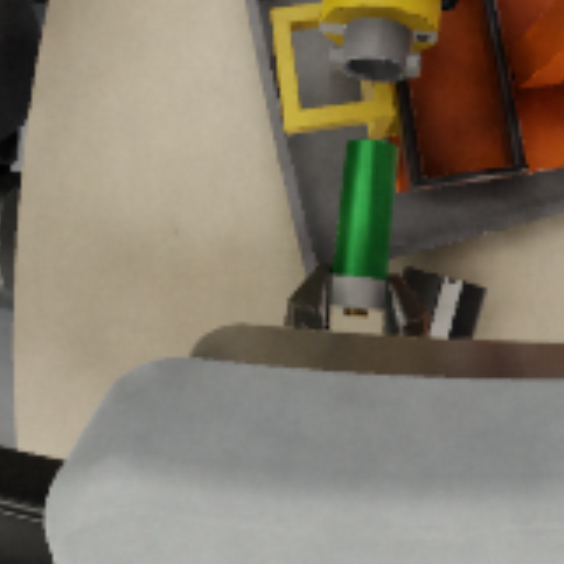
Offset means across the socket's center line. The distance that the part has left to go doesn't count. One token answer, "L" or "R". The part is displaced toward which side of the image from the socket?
R
